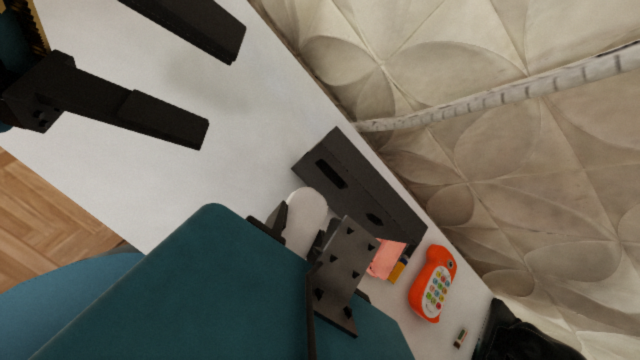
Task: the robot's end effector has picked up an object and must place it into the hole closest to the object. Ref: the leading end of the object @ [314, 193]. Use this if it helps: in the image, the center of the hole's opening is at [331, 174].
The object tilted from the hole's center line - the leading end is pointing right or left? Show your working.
Leading end at [314, 193]
50 mm back along its center line: [292, 234]
If it were straight, that would be at [283, 229]
The difference has a component of 9.5 px right
At about 1.02 px/mm, that's 9.5 / 1.02 = 9.3 mm
Its rear end leans asin(9.3 / 50) = 11° that way, so its leading end points left
Final answer: Left
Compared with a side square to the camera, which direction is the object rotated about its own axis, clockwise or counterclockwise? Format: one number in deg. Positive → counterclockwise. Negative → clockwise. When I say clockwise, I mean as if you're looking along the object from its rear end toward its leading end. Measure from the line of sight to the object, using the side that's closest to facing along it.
-18
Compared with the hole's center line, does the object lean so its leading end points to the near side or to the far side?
Far side
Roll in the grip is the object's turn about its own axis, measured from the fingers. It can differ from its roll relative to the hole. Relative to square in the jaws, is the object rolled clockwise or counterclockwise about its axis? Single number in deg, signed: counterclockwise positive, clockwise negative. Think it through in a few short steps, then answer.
Across its leading end, its midline runs from [306, 187] to [322, 199]
Square in the fingers, that would run from [307, 187] to [321, 199]
So it's rolled about 1° counterclockwise
Final answer: 1
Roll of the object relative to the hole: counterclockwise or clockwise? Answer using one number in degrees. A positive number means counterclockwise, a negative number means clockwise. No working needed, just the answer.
-2
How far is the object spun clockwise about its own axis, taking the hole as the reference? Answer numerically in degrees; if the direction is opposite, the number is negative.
2
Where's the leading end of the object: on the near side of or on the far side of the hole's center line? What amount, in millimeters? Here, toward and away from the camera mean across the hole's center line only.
Can't tell exactly from this view: somewhere between 4.0 mm to the near side and 8.0 mm to the far side. I'd look again from closer, or from another side.
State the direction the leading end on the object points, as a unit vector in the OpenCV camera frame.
[0.42, -0.74, 0.53]
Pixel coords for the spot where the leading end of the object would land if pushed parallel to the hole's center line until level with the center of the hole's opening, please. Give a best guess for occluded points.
[331, 174]
